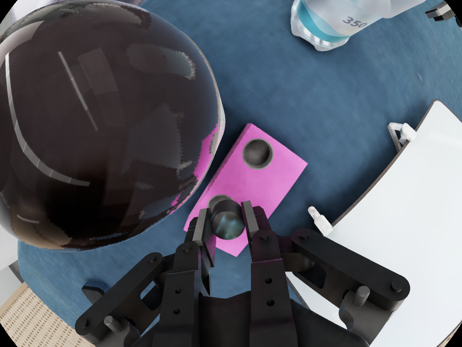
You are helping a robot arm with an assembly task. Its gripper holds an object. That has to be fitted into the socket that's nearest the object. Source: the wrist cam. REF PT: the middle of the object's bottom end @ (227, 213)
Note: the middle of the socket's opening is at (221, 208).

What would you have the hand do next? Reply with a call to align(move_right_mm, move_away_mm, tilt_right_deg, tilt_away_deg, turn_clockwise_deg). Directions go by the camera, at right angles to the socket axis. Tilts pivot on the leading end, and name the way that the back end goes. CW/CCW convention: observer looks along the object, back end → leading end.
align(-5.0, 6.1, 0, 0, 0)
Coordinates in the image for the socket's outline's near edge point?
(221, 195)
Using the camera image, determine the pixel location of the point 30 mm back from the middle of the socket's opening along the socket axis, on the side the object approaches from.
(220, 226)
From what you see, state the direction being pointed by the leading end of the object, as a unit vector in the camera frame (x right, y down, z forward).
[-0.02, -0.25, 0.97]
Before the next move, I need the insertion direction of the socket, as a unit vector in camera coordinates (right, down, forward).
[-0.02, -0.26, 0.97]
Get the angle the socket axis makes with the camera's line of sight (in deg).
25 deg
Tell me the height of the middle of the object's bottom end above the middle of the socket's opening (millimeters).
21.8 mm
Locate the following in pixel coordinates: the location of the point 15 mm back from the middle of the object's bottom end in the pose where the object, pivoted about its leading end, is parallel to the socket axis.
(227, 224)
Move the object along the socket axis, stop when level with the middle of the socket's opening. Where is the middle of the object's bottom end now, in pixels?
(227, 201)
